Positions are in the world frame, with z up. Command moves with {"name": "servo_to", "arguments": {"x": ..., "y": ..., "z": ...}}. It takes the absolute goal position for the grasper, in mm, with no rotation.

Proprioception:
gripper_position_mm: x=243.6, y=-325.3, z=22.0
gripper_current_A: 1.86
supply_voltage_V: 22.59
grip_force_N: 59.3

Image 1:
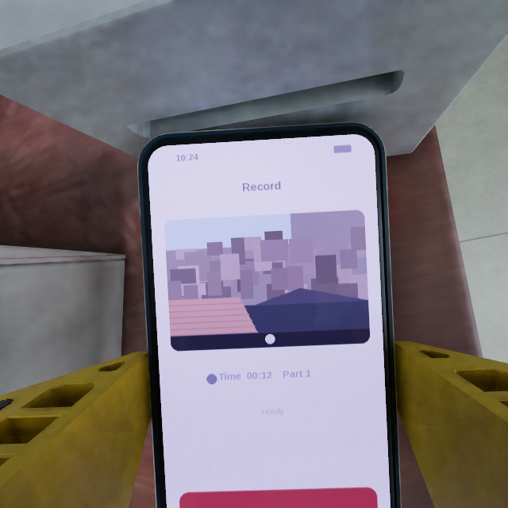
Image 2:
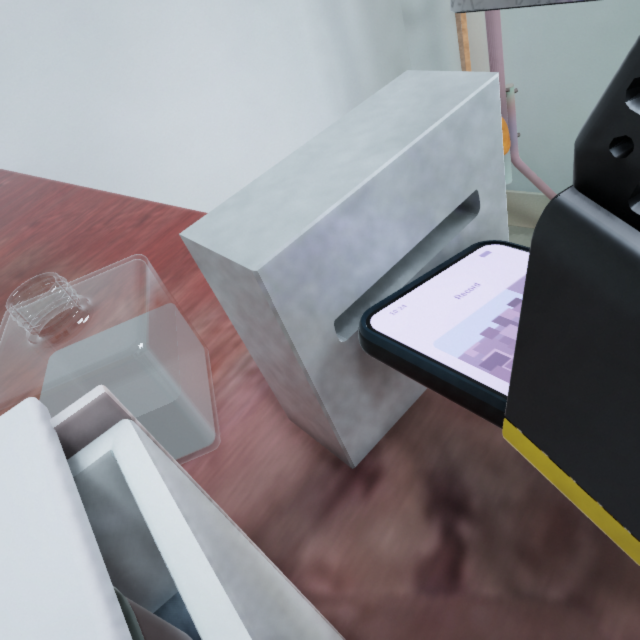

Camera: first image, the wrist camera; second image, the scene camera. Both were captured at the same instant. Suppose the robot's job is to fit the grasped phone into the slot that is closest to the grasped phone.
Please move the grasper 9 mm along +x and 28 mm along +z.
{"name": "servo_to", "arguments": {"x": 252.6, "y": -325.3, "z": 50.0}}
